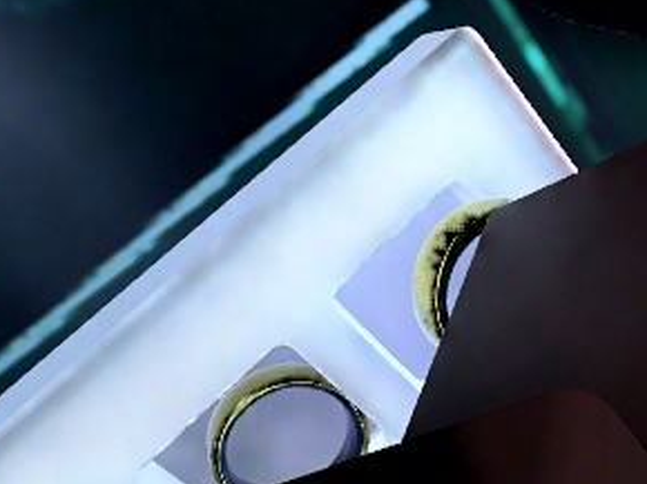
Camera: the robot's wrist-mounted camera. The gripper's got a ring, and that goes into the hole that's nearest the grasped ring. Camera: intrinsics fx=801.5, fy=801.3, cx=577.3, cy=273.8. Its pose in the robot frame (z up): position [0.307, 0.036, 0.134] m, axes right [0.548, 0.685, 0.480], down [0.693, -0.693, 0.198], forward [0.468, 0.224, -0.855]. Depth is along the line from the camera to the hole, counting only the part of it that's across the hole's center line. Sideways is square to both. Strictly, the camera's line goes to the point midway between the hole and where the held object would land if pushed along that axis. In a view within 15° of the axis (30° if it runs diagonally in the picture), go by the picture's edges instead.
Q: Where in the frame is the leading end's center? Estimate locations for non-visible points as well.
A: [490, 279]

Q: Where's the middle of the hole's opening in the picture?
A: [453, 296]

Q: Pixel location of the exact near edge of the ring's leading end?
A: [423, 239]

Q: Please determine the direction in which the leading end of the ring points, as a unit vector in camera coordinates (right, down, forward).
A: [-0.55, -0.23, 0.81]

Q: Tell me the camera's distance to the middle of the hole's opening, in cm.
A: 12.7 cm

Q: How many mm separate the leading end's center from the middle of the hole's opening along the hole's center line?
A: 15.9 mm

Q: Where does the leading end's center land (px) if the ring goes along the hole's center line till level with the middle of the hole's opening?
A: [450, 259]

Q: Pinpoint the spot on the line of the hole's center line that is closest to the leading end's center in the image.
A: [492, 321]

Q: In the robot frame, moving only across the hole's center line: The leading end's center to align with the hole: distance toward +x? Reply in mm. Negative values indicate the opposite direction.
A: 4.8

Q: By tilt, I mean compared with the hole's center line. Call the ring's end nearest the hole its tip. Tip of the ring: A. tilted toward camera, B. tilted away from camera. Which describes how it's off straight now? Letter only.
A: A

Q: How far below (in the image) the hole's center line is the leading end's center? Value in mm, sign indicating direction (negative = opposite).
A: -4.8

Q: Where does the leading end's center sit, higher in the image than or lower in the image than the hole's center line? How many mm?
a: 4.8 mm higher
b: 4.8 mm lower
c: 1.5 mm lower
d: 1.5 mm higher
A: a

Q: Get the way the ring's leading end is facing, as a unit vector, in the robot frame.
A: [-0.08, -0.03, -1.00]

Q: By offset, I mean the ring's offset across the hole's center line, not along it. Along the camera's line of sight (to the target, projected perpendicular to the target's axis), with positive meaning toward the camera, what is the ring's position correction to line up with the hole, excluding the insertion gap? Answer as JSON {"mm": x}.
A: {"mm": -3.6}

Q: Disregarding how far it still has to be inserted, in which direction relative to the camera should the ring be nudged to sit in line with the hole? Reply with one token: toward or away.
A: away

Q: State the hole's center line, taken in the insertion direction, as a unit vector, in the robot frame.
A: [0.00, 0.00, -1.00]

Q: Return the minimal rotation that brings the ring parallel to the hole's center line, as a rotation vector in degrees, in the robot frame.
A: [2, -5, 0]
